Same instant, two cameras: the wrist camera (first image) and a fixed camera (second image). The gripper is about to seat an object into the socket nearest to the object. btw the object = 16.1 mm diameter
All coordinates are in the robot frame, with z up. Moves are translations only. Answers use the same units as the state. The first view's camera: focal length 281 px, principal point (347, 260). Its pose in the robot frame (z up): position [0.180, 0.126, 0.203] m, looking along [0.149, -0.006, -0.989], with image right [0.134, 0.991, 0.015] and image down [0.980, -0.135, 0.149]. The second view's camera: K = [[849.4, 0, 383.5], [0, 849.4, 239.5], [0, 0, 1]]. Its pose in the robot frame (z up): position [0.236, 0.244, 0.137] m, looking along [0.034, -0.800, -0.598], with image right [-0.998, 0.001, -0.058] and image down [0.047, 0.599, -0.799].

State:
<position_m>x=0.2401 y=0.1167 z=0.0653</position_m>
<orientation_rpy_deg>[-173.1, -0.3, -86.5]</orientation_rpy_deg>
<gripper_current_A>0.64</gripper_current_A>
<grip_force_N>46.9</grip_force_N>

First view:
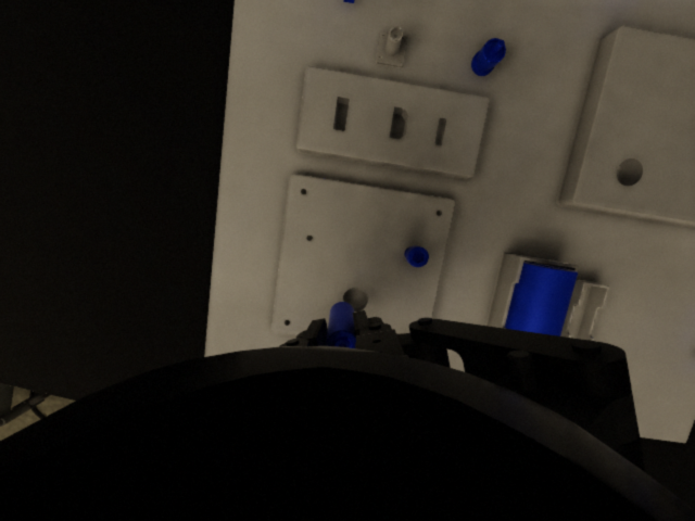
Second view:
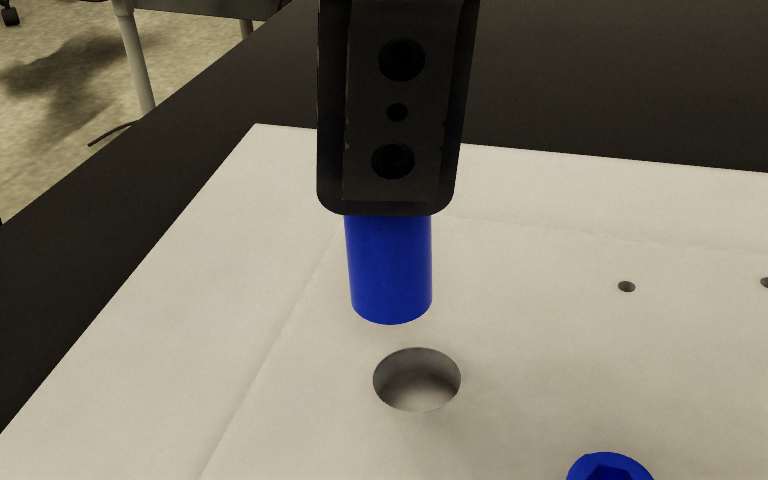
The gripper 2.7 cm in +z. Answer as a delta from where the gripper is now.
x=0.0000 y=0.0000 z=0.0270

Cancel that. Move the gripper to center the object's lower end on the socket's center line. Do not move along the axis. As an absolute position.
x=0.2359 y=0.1265 z=0.0653
